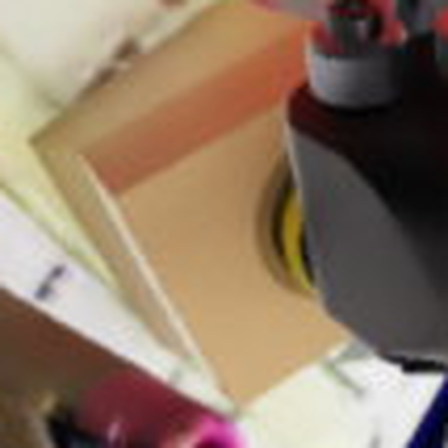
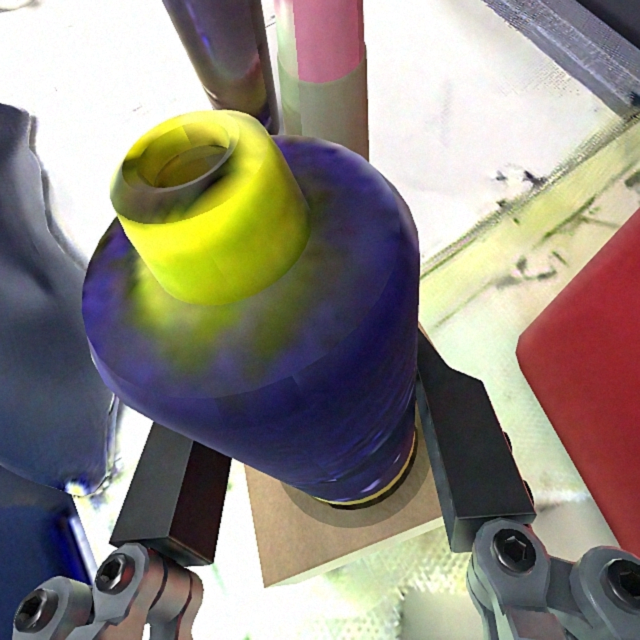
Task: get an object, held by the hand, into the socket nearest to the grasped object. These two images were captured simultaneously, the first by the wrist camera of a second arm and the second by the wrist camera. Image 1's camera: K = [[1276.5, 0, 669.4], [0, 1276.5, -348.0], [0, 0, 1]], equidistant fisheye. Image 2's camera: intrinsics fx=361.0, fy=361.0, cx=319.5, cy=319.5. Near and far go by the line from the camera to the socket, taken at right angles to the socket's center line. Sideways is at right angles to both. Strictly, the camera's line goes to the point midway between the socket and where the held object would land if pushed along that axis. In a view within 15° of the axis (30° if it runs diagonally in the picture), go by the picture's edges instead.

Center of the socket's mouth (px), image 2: [348, 434]
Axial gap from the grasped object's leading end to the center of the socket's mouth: 0.0070 m
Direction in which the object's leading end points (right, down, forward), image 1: [-0.73, 0.04, 0.68]
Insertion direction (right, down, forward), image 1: [-0.68, -0.07, 0.73]
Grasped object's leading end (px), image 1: [356, 221]
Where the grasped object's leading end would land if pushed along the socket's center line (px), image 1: [345, 212]
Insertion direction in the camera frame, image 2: [0.30, 0.53, 0.79]
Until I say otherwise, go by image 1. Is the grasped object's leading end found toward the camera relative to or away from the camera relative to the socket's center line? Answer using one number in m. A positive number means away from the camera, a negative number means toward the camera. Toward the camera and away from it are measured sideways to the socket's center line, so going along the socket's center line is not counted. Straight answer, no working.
-0.0002
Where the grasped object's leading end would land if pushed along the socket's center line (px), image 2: [347, 432]
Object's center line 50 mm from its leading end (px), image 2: [319, 384]
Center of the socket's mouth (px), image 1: [347, 211]
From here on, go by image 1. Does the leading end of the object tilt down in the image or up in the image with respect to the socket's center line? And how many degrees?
Down, 7 deg
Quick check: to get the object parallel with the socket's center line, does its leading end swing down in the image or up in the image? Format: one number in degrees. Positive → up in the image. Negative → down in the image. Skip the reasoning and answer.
7
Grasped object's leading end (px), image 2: [343, 427]
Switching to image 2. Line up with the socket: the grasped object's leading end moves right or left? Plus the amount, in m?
Right, 0.0003 m
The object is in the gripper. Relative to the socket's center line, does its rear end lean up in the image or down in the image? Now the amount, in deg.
Down, 4 deg
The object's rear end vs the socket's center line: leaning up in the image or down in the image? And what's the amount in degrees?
Down, 4 deg
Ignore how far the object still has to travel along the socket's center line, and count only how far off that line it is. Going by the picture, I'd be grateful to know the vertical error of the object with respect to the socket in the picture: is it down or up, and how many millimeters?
Up, 0.7 mm
